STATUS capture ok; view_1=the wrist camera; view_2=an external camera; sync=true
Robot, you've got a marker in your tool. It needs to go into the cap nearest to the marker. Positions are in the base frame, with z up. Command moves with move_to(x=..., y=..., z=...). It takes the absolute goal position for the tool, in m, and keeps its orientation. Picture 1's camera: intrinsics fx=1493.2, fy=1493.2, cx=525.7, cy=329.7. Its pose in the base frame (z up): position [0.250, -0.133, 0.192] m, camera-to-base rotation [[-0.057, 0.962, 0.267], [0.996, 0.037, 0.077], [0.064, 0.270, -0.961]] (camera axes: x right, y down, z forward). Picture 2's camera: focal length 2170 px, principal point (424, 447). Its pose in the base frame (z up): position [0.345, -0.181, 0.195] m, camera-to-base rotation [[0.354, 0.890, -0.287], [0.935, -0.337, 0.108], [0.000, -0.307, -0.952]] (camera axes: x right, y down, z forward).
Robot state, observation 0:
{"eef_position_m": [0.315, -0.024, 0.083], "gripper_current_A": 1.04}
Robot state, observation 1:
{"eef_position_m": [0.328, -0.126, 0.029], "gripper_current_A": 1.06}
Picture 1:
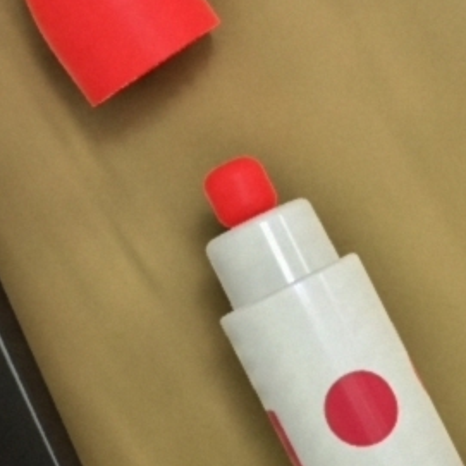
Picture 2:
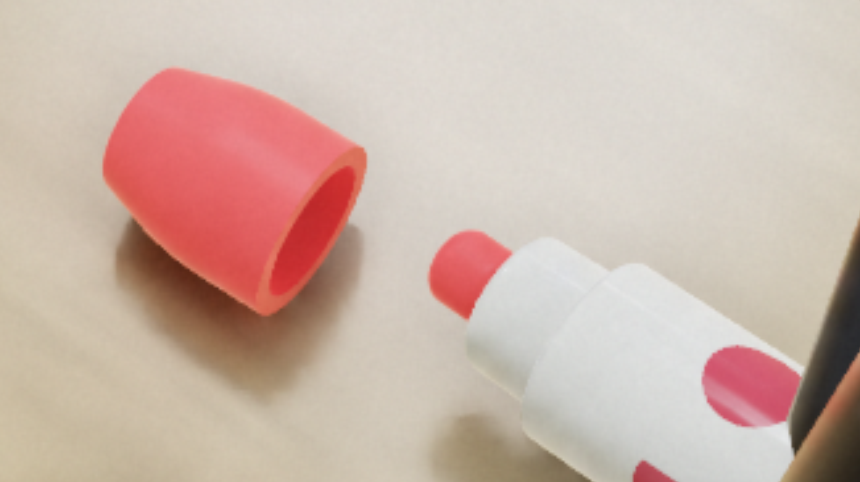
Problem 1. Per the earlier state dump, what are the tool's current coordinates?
[0.328, -0.126, 0.029]
